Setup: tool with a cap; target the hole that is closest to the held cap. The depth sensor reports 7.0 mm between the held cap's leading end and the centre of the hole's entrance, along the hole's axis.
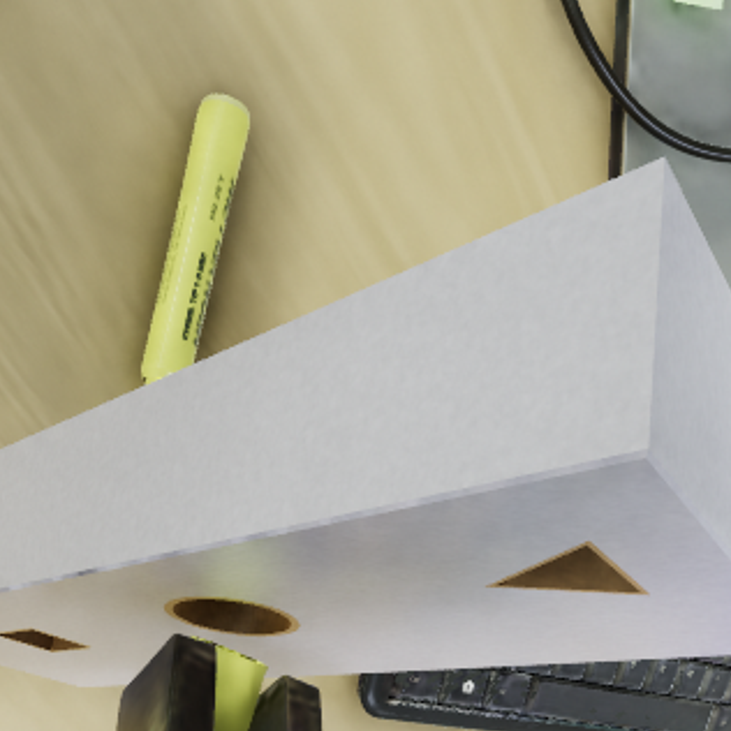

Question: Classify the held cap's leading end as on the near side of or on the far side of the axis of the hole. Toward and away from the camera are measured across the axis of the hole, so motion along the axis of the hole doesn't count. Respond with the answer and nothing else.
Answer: near side
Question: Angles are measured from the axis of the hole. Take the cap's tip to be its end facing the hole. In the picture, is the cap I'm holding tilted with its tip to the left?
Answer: No
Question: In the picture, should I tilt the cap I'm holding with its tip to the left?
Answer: Yes
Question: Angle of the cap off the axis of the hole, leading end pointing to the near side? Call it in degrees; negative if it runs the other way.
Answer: 15.3
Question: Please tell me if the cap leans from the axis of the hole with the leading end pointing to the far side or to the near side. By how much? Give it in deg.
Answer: near side, 15.3°
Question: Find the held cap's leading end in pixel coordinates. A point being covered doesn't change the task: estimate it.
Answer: (230, 650)
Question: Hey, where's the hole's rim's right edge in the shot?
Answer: (291, 626)
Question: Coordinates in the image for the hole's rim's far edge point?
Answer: (229, 632)
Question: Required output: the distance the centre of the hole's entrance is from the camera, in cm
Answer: 15.3 cm
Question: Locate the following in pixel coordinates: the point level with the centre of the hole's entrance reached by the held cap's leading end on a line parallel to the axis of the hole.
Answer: (235, 612)
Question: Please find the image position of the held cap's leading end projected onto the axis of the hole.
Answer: (226, 655)
